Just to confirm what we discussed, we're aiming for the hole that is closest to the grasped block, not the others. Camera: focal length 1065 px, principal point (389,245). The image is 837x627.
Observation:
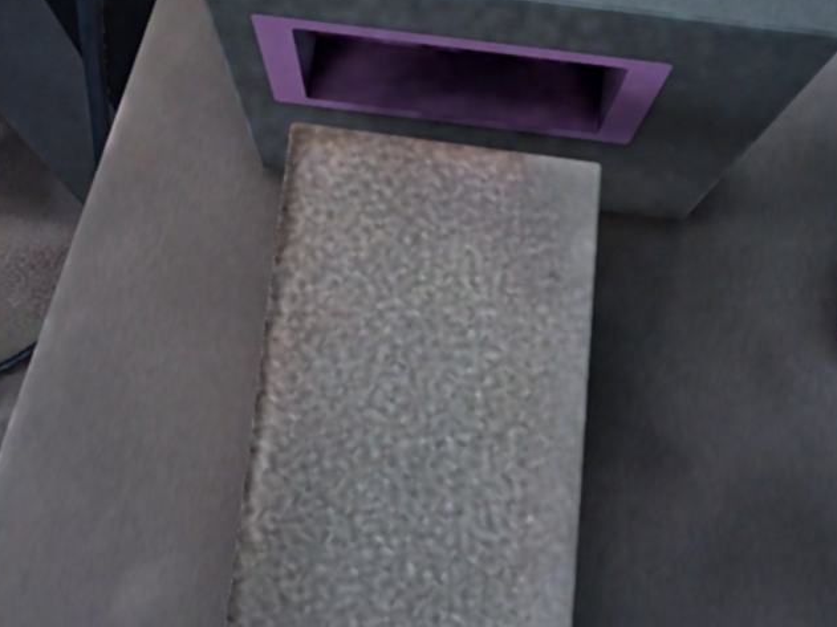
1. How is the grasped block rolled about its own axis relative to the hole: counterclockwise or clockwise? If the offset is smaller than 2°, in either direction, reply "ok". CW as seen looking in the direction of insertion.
ok
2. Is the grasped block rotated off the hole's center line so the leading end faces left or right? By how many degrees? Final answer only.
0°
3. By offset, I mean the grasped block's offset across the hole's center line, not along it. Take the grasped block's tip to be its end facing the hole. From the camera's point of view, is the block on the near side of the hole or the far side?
The far side.
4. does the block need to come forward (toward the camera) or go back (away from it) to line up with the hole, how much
forward, 1.6 mm
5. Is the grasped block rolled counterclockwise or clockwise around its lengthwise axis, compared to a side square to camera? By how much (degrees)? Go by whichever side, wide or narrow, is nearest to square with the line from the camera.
clockwise, 1°
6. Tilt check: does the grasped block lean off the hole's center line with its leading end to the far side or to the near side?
near side
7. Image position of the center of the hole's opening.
(455,84)
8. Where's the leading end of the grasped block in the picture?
(443,163)
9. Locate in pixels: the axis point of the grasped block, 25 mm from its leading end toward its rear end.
(425,294)
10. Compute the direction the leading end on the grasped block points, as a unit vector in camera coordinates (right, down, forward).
[0.14, -0.97, 0.22]
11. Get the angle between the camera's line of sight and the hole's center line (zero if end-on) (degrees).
66°
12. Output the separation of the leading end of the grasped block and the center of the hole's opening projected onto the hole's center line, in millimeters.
15.3 mm
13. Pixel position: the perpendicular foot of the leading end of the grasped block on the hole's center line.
(445,160)
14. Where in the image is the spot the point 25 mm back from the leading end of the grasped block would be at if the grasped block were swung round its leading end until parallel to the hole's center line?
(426,293)
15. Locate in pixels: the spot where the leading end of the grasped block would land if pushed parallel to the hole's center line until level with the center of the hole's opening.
(452,87)
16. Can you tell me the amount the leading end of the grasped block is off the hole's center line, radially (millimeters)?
1.6 mm
